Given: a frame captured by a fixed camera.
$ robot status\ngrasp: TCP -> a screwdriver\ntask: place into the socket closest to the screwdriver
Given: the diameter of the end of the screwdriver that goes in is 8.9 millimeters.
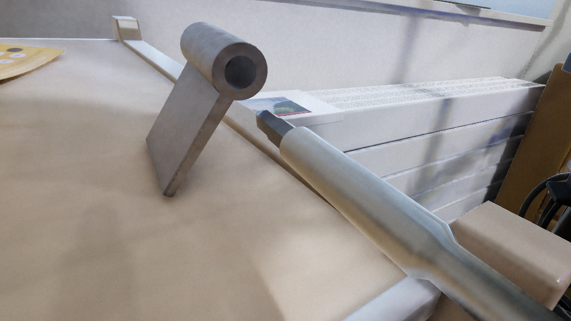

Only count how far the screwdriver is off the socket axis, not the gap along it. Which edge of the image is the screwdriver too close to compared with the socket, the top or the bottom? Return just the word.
bottom

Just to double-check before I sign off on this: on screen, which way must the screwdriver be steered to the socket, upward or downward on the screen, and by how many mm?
Upward, 8 mm

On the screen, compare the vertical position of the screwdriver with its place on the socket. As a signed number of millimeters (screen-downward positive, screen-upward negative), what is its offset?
+8 mm

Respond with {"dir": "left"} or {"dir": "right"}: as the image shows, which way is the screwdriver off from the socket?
{"dir": "left"}

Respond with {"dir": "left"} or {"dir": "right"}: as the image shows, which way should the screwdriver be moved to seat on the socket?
{"dir": "right"}

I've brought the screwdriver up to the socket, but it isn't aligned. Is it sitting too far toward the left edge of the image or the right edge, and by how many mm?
The left edge, 1 mm
